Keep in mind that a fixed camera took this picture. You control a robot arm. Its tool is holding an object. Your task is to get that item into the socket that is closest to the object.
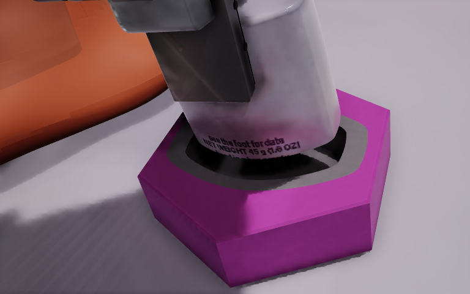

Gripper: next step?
Tilt the object's rear end 7° to the right and 5° away from the viewer, pivoting on its leading end. Then guide it straight in.
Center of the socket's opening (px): (263, 141)
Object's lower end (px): (266, 124)
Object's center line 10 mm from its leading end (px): (257, 101)
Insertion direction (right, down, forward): [0.19, 0.77, 0.61]
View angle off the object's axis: 49°
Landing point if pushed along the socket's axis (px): (269, 141)
